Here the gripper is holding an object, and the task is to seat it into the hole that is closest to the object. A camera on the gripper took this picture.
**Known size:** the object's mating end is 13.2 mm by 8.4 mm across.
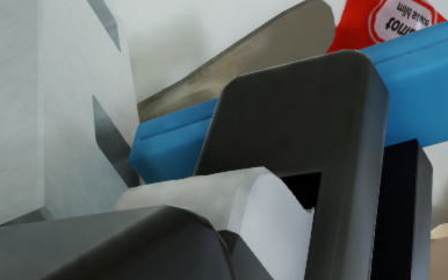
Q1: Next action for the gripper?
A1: Swing the object's tail end 5.1° toward the top of the picture and 17.8° to the far side, pivoting on its leading end. Turn it 6.5° counterclockwise, as seen from its tail end. Move the object 0.0048 m toward the top of the picture and 0.0052 m to the near side. Then push it straight in.
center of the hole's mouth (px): [117, 149]
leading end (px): [154, 169]
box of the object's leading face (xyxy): [125, 122, 180, 217]
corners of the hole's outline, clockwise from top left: [91, 91], [135, 155], [143, 208], [95, 143]
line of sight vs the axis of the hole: 75.1°
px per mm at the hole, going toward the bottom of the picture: 6.8
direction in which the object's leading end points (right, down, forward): [-0.83, 0.34, 0.44]
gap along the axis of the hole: 0.0029 m
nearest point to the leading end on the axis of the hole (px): [134, 142]
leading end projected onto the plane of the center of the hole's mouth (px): [137, 176]
